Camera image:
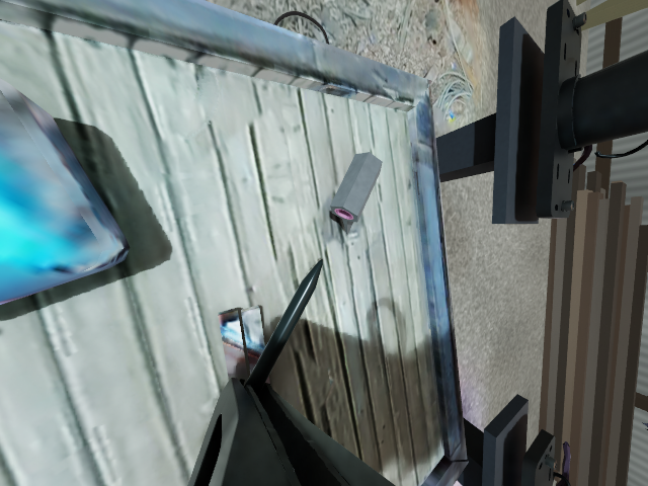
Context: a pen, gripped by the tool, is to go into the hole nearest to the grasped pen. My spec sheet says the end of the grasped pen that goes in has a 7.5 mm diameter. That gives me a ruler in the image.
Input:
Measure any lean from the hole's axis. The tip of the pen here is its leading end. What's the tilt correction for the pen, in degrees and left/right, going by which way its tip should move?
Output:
3.1° left

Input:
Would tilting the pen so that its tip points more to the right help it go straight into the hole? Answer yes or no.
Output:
no

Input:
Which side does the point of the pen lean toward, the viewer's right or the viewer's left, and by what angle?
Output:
The viewer's right, 3.1°

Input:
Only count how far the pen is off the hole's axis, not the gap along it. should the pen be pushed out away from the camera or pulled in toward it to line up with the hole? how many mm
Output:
pushed out away from the camera, 3.1 mm

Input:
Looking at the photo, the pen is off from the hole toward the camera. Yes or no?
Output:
Yes

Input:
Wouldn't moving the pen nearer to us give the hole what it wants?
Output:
No

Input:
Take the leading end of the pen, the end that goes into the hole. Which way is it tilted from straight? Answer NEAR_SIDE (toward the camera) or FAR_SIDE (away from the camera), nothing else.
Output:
NEAR_SIDE
